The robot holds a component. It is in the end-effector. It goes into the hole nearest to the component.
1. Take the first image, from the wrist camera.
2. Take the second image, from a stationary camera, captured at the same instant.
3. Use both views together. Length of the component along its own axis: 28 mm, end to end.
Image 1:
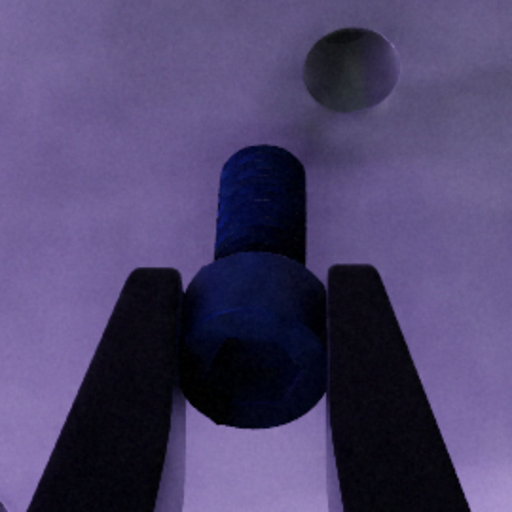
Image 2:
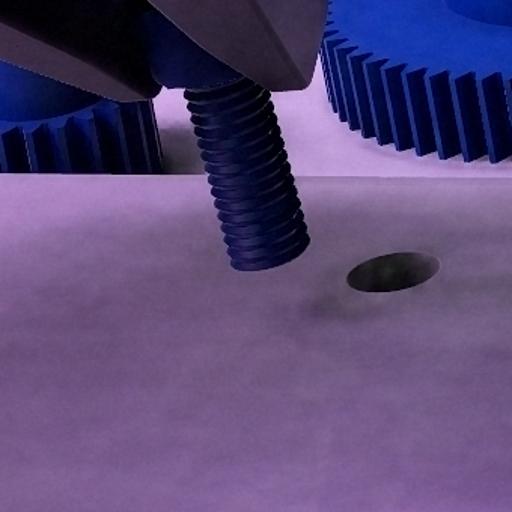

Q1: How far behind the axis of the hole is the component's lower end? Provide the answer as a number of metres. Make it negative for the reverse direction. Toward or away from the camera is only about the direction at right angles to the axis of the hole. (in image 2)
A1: -0.0034
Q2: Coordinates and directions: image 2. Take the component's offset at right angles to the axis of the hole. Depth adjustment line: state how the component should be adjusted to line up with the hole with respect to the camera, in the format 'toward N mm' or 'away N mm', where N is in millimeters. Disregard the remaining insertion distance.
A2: away 3.4 mm
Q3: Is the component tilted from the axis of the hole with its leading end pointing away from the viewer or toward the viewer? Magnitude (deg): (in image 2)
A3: Toward, 2°
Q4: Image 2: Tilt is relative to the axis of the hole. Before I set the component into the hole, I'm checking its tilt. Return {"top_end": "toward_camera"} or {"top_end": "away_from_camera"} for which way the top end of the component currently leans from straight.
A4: {"top_end": "away_from_camera"}
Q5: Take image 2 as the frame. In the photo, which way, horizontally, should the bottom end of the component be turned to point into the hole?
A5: Left
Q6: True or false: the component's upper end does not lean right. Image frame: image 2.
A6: true
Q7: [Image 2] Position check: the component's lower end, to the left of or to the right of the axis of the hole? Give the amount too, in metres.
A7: Left, 0.0114 m
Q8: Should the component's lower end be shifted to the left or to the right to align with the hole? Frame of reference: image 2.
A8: Right
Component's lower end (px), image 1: [263, 177]
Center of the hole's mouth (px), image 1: [351, 71]
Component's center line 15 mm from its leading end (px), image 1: [258, 270]
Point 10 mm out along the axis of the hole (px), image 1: [362, 124]
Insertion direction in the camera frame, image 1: [-0.09, -0.53, 0.84]
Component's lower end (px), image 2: [270, 253]
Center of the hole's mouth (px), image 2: [393, 271]
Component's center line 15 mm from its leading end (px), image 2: [232, 112]
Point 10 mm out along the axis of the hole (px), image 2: [376, 178]
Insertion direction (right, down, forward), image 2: [0.16, 0.91, 0.37]
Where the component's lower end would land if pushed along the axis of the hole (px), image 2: [280, 306]
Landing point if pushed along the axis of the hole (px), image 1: [260, 145]
